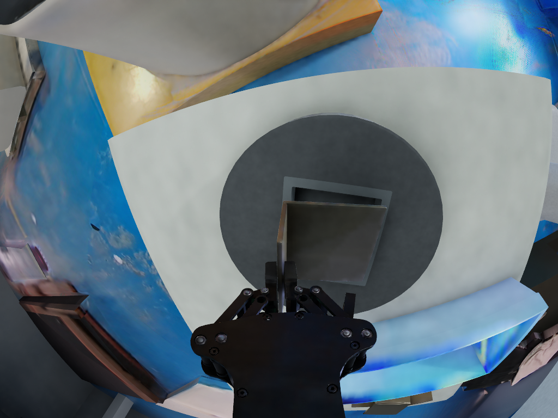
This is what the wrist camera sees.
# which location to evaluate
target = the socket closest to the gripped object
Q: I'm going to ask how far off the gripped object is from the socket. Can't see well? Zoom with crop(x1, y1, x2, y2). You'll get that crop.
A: crop(250, 100, 460, 310)
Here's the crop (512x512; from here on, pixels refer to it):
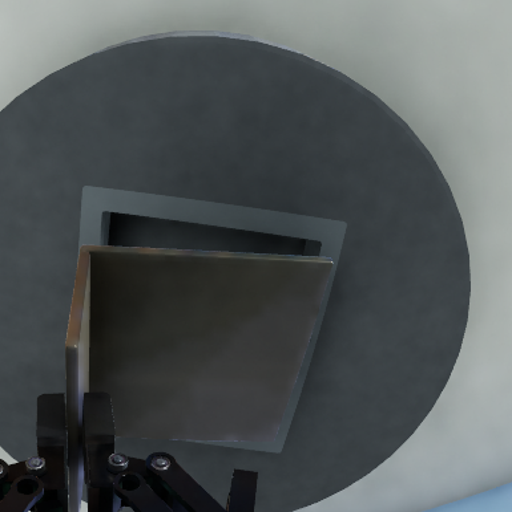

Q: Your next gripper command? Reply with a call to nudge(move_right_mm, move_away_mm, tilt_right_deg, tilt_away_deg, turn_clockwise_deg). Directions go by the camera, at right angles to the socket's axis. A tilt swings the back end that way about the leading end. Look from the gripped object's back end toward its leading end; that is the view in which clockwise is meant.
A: nudge(0.2, 9.2, -6, -12, 2)

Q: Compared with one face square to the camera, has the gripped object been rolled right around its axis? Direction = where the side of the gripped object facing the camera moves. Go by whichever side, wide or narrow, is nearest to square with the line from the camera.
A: yes

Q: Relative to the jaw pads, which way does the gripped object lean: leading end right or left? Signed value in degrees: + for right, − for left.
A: 7.6
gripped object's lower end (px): (193, 355)
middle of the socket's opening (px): (195, 334)
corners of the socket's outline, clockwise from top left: (102, 210), (322, 241), (268, 436), (85, 409)
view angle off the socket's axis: 31.1 degrees

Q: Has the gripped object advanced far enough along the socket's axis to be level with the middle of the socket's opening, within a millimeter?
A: no
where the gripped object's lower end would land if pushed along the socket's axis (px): (195, 312)
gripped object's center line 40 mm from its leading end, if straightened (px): (186, 439)
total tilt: 12.9 degrees
